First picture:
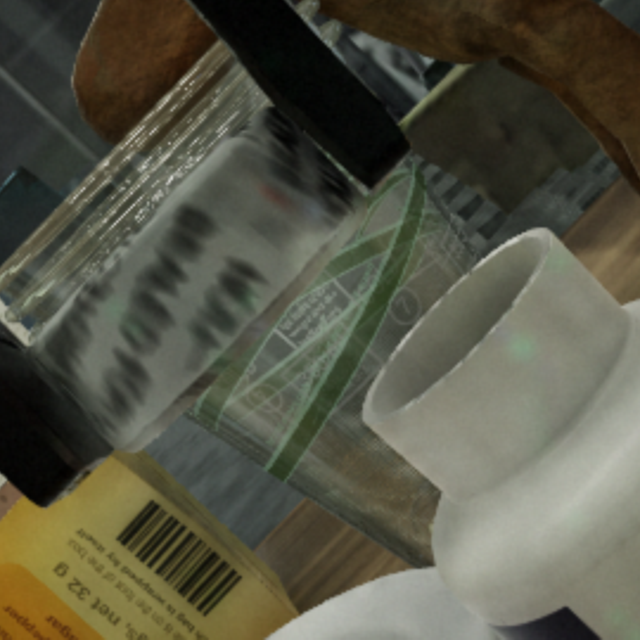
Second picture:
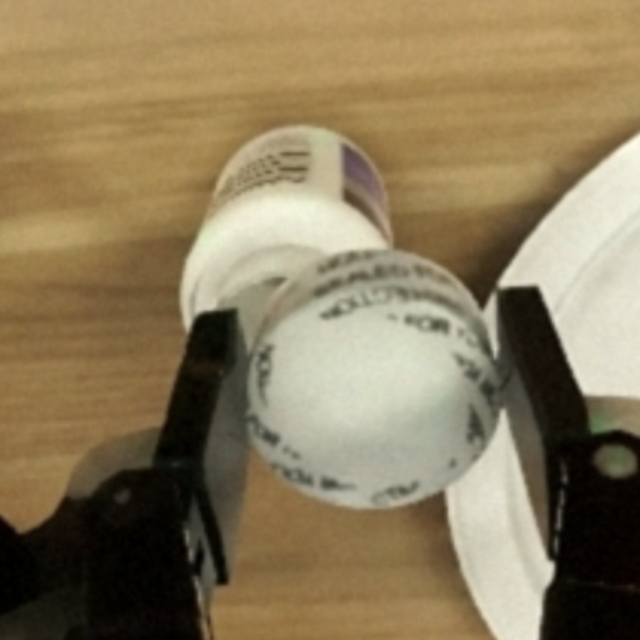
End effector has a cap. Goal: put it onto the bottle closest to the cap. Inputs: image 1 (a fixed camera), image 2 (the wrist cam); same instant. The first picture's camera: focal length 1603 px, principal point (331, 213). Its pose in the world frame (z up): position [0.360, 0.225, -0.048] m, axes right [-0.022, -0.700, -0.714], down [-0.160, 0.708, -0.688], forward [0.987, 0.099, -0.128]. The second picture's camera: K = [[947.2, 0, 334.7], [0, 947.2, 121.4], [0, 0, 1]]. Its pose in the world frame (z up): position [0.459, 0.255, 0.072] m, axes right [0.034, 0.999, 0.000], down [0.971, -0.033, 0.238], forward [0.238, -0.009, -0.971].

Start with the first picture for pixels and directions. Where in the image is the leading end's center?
(252, 332)
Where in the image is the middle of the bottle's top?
(454, 323)
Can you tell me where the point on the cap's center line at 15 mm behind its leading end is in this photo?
(155, 237)
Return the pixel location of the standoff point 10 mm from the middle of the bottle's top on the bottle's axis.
(393, 265)
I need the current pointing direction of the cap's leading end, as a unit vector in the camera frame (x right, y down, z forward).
[0.71, 0.70, 0.03]
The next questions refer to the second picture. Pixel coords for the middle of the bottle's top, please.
(285, 347)
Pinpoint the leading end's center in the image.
(370, 347)
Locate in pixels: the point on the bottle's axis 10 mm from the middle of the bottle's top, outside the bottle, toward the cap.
(282, 374)
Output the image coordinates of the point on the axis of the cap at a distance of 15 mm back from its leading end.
(373, 402)
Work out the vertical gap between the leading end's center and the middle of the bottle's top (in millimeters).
17 mm
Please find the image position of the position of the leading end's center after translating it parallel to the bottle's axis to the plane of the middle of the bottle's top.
(367, 303)
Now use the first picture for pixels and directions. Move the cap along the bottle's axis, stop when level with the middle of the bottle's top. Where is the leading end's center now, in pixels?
(363, 437)
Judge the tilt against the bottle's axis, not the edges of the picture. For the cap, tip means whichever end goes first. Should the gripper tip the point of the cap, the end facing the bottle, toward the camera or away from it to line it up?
Away from it
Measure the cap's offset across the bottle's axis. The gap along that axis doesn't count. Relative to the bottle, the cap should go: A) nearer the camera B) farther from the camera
B
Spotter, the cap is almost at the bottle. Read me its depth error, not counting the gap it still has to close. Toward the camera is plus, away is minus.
+6 mm
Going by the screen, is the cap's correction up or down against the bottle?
The correction is up on the screen.
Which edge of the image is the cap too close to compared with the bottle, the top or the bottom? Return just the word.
bottom
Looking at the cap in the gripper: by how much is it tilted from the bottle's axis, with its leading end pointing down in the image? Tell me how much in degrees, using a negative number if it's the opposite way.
0.9
